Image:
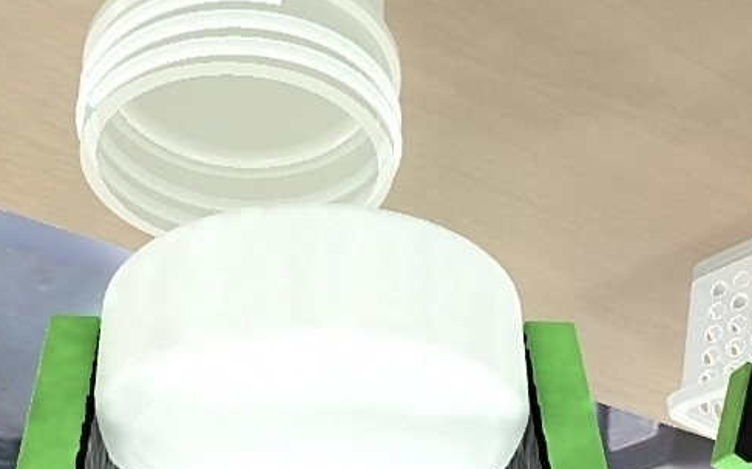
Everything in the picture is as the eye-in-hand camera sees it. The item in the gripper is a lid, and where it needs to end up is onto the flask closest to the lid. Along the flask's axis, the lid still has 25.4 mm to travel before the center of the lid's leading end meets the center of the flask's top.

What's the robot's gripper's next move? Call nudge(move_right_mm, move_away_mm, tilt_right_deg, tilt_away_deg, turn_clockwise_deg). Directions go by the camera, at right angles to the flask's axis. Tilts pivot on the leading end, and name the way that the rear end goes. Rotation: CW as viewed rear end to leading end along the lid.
nudge(-11.2, 1.9, 0, 1, 0)

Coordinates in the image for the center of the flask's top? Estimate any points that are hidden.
[235, 169]

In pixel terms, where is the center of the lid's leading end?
[311, 320]

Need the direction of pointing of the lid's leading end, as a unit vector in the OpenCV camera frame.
[0.01, -0.88, 0.47]

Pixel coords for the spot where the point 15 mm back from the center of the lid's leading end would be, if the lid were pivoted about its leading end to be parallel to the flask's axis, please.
[309, 424]

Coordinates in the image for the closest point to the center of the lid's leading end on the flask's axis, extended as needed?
[227, 323]

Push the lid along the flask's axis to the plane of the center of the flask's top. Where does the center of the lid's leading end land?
[313, 165]

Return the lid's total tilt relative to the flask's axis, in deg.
1.2°
